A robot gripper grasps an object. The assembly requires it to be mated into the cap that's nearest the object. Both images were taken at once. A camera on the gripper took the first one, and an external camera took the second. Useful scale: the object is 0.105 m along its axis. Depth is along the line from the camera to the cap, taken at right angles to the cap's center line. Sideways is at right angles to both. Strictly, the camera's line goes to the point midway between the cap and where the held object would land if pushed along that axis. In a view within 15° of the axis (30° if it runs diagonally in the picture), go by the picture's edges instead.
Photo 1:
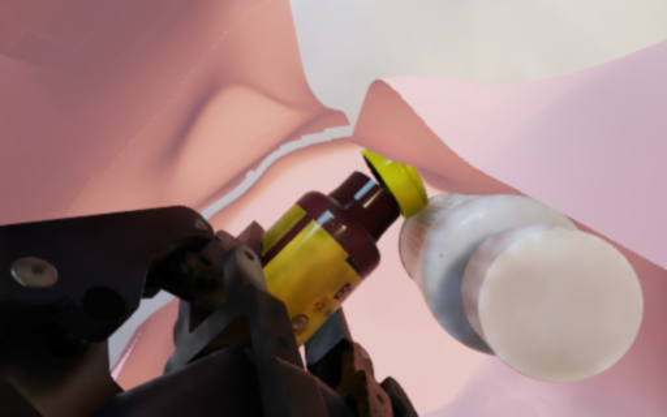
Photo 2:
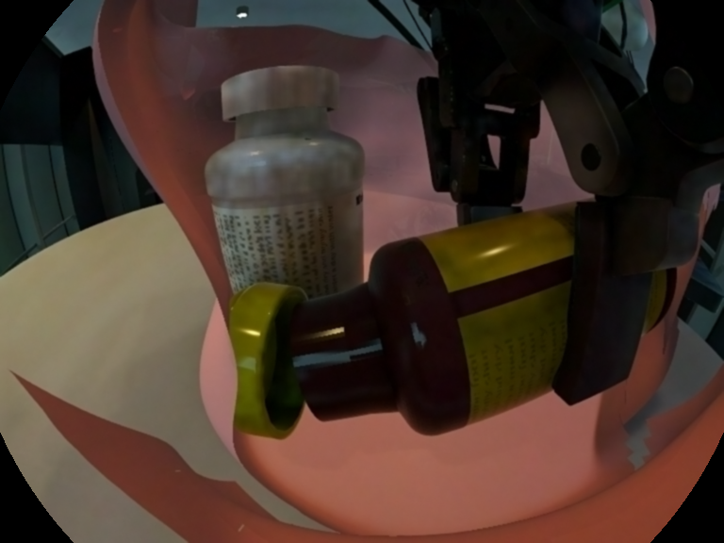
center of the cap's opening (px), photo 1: (383, 185)
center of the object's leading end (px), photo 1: (375, 194)
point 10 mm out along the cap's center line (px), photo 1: (365, 197)
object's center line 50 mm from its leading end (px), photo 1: (302, 268)
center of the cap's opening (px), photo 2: (293, 363)
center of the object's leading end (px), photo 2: (314, 361)
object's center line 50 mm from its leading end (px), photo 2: (502, 312)
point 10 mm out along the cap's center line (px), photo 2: (331, 368)
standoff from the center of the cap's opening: 5 mm
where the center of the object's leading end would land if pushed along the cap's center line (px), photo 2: (295, 359)
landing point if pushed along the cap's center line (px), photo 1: (385, 188)

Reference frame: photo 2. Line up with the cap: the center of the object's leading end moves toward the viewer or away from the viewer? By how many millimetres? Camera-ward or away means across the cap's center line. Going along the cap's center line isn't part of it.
toward, 1 mm

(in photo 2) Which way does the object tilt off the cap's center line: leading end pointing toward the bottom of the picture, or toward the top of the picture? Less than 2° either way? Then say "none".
down

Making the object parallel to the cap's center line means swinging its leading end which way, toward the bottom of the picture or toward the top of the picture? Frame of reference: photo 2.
up
